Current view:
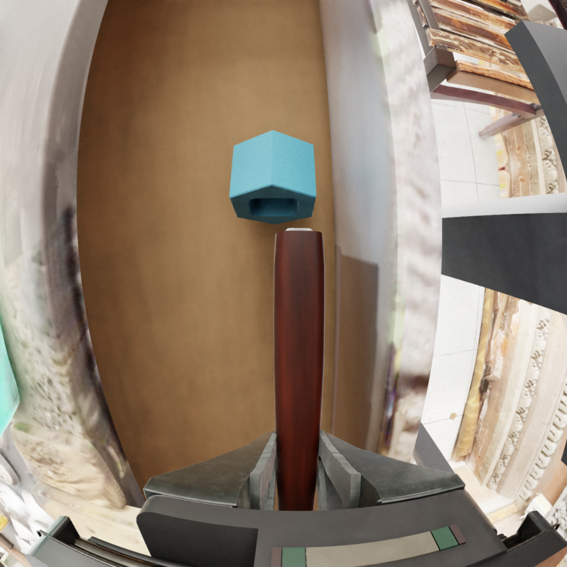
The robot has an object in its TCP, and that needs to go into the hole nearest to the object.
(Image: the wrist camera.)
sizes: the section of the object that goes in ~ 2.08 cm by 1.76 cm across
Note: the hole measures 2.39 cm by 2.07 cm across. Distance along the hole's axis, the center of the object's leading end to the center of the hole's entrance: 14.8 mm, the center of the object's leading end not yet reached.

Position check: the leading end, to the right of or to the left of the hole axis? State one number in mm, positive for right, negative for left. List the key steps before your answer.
Leading end at (298, 231), hole at (273, 207)
Gap along the axis ≈ 14.8 mm
Pushed straight in, it lands at (298, 201)
Its miss has a component of 24.9 px right
Scale that way ≈ 2.14 px/mm
Offset = 24.9 / 2.14 = 11.6 mm
=> 11.6
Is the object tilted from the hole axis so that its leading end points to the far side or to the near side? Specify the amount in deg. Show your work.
If it were straight, the object would be seen about 70° from end-on
It's seen about 69° from end-on
Its rear end leans 70 - 69 = 1° to the near side, so its leading end points to the far side
=> far side, 1°
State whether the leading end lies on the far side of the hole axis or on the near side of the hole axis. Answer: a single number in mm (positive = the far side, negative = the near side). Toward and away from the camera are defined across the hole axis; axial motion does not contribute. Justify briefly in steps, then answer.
Leading end at (298, 231), hole at (273, 207)
Gap along the axis ≈ 14.8 mm
Pushed straight in, it lands at (298, 201)
Its miss has a component of 6.7 px to the near side
Scale that way ≈ 0.92 px/mm
Offset = 6.7 / 0.92 = 7.3 mm
=> -7.3
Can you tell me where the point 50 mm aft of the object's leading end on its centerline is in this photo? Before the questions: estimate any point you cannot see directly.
(298, 347)
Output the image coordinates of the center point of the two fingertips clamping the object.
(296, 442)
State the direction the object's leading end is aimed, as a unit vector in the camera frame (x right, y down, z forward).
[0.01, -0.98, 0.18]
